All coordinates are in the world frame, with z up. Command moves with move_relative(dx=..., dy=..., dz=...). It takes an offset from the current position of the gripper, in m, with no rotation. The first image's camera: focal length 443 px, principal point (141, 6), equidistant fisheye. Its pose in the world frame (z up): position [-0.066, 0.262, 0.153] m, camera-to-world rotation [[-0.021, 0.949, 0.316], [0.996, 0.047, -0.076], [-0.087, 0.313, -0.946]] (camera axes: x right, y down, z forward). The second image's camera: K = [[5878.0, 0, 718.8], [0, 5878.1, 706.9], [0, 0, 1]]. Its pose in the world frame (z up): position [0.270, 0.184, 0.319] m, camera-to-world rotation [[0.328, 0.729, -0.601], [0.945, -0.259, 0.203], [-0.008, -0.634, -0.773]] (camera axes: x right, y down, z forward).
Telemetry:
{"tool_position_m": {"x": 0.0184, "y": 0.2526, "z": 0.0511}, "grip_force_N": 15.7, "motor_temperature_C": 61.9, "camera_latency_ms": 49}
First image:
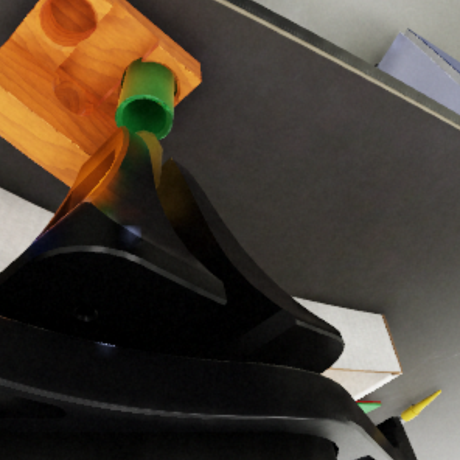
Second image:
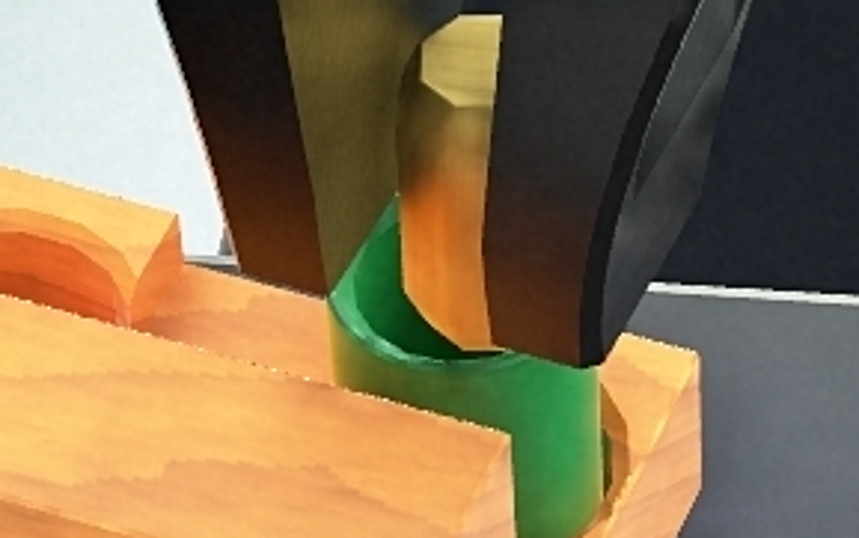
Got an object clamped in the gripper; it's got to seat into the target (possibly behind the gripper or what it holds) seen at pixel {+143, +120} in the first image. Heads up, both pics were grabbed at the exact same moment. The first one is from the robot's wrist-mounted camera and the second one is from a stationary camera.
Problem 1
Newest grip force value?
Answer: 15.7 N

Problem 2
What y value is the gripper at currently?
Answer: 0.2526 m

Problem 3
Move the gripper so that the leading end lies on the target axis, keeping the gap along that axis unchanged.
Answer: move_relative(dx=-0.0061, dy=-0.0004, dz=0.0000)
